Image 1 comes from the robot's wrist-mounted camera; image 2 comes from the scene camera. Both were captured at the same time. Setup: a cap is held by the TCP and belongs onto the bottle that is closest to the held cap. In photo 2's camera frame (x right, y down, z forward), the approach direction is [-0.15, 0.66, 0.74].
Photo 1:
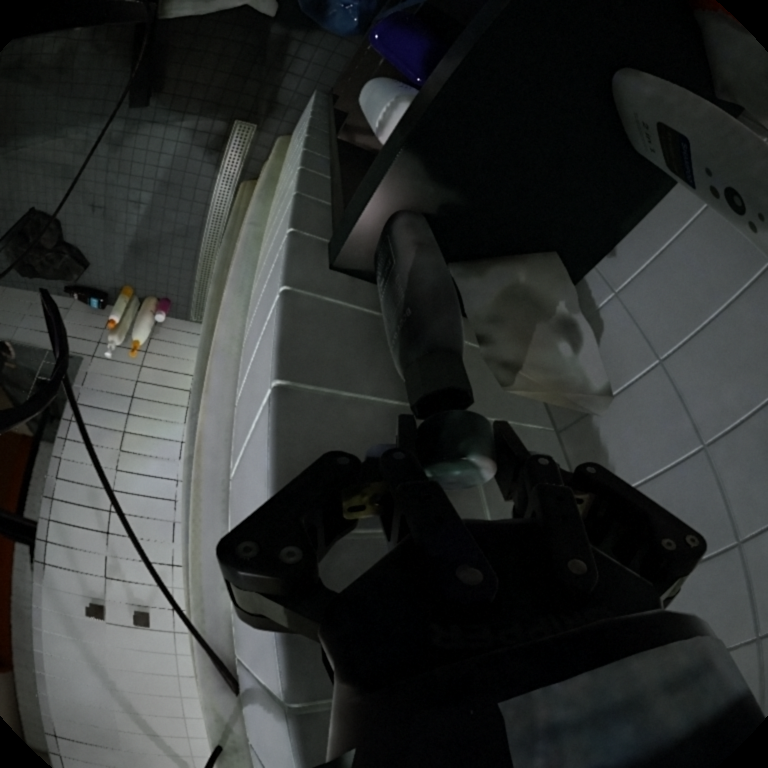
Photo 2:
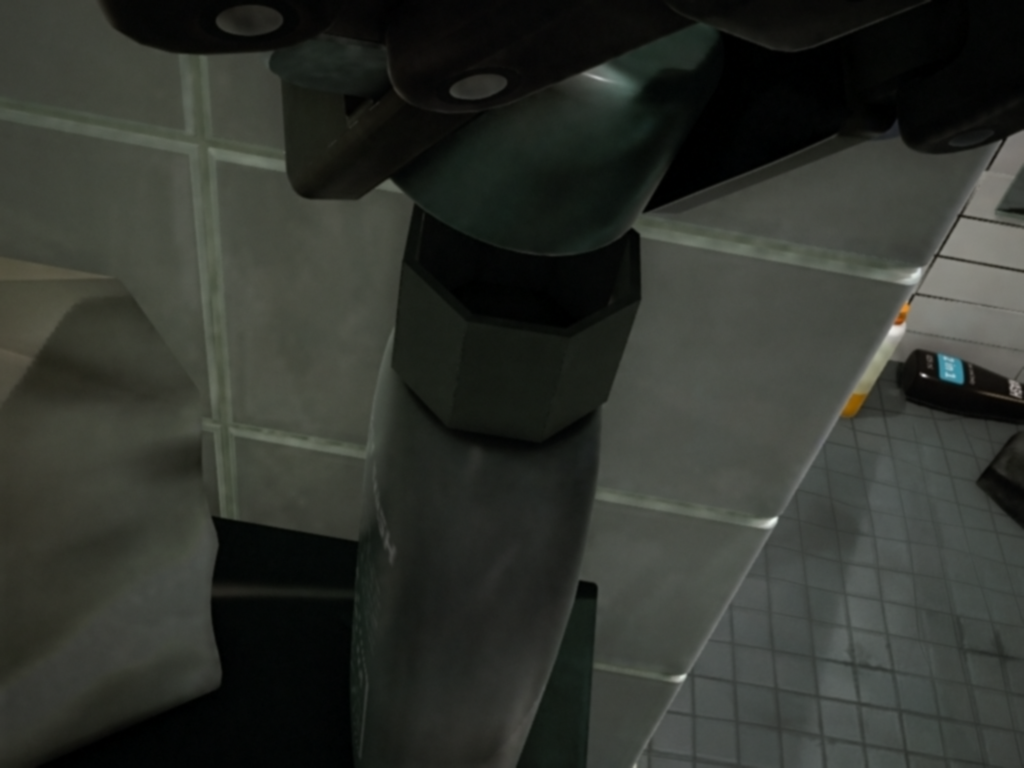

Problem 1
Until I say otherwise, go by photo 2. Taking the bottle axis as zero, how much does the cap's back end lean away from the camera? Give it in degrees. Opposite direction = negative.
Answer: 2
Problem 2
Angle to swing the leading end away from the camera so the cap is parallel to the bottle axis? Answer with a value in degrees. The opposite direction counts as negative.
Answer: 2
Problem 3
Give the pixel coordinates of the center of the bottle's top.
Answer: (524, 246)
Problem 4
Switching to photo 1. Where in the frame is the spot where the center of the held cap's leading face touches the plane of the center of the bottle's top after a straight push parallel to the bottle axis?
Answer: (448, 409)
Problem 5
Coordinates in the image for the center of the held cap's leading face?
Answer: (454, 430)
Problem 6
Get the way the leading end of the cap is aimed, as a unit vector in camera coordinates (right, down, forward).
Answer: [0.05, -0.78, 0.62]
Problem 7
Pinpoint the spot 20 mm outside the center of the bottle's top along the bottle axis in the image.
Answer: (453, 444)
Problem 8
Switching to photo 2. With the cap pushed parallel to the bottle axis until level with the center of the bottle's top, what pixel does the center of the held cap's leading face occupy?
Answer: (486, 226)
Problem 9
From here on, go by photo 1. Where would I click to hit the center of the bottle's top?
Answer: (443, 405)
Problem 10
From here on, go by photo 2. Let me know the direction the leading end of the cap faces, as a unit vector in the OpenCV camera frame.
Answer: [-0.35, 0.63, 0.70]
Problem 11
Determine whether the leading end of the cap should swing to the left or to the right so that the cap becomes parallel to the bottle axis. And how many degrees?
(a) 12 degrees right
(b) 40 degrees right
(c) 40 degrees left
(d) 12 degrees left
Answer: a
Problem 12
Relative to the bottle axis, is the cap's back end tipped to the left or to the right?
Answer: right
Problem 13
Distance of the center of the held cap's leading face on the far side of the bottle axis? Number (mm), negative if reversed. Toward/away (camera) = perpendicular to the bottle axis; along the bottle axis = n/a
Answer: 2
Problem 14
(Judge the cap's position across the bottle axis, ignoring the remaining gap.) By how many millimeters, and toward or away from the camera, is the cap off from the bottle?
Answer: 2 mm away from the camera.
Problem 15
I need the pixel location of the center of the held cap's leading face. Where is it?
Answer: (499, 153)
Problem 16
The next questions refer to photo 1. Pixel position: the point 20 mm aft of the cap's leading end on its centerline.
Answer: (456, 469)
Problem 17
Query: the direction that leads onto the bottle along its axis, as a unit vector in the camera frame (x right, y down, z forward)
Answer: [-0.14, -0.82, 0.56]
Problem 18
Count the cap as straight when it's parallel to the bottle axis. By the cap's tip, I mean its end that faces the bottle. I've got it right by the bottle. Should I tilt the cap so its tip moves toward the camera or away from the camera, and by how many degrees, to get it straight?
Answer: Tip toward the camera, 7°
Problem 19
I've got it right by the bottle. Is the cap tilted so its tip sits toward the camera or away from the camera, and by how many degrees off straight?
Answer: Tip away from the camera, 7°
